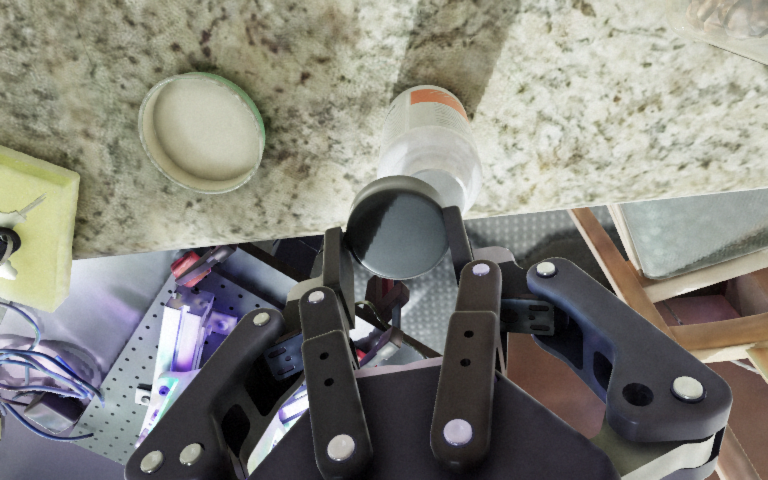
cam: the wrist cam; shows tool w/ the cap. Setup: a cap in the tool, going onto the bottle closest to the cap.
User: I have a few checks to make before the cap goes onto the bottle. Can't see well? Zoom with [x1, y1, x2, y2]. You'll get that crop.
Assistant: [310, 80, 560, 330]
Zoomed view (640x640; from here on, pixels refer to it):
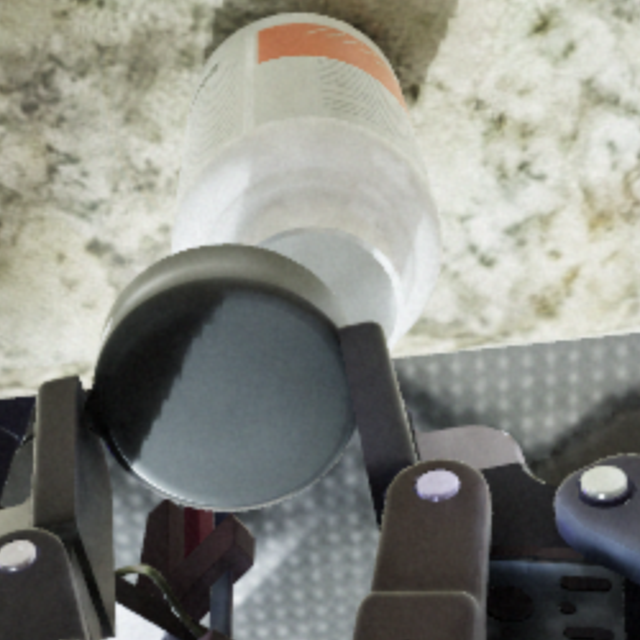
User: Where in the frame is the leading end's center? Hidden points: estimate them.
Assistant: [226, 359]
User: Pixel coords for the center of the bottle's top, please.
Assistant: [311, 312]
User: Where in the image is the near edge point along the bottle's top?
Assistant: [310, 225]
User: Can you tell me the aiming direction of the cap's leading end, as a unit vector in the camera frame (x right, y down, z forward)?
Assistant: [0.03, -0.51, 0.86]
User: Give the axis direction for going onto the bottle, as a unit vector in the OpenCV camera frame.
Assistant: [0.04, -0.51, 0.86]
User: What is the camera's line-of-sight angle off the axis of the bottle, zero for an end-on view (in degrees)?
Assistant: 27 deg
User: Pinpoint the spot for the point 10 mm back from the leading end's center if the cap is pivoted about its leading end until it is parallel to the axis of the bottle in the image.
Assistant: [225, 391]
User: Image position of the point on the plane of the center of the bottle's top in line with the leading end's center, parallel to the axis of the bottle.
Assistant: [228, 302]
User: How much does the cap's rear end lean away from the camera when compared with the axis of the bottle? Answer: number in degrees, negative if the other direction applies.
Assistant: 0
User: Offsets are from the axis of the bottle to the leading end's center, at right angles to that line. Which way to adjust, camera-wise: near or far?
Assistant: Far.
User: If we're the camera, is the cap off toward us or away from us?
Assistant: toward us
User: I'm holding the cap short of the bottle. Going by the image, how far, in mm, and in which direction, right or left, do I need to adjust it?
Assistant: 14.0 mm, right
